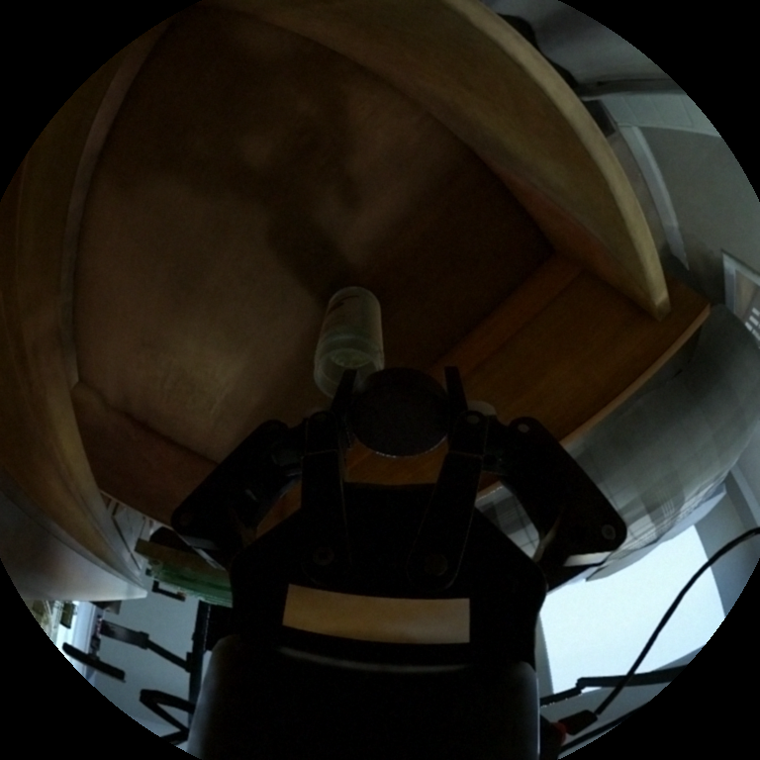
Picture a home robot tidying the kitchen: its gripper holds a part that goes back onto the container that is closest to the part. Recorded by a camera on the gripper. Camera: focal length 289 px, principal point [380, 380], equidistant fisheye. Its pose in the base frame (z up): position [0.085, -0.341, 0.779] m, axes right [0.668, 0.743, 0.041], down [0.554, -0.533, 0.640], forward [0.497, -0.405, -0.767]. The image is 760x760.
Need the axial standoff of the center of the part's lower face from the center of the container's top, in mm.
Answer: 32.7 mm
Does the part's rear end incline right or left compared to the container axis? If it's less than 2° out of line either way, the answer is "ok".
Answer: left
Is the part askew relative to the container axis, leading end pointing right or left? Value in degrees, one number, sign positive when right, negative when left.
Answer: 8
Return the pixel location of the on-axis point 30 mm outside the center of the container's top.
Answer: [345, 416]
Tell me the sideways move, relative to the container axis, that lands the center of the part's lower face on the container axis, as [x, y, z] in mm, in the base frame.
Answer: [-11.2, -24.8, 0.0]
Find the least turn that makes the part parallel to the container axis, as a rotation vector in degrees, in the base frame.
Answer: [-3, 8, 0]
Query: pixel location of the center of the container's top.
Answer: [348, 377]
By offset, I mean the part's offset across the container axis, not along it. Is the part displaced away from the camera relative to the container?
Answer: No
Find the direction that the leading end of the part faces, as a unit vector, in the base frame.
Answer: [0.14, 0.05, -0.99]
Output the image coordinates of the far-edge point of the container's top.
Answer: [350, 402]
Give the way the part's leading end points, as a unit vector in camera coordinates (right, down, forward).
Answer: [0.09, -0.58, 0.81]
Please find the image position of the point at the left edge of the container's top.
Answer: [314, 378]
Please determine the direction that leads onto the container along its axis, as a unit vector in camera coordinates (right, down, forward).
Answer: [-0.04, -0.64, 0.77]
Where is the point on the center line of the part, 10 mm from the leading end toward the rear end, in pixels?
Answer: [399, 422]
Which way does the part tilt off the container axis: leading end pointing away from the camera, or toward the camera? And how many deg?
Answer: away, 4°
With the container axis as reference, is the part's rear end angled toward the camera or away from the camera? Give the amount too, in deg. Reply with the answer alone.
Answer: toward, 4°
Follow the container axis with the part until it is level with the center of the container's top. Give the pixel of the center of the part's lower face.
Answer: [394, 364]
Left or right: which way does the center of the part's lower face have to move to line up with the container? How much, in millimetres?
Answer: left, 25.9 mm
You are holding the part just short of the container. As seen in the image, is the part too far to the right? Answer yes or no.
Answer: Yes
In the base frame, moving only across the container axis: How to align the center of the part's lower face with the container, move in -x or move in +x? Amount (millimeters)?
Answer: -x, 11.2 mm
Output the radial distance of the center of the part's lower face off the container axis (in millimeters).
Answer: 27.2 mm
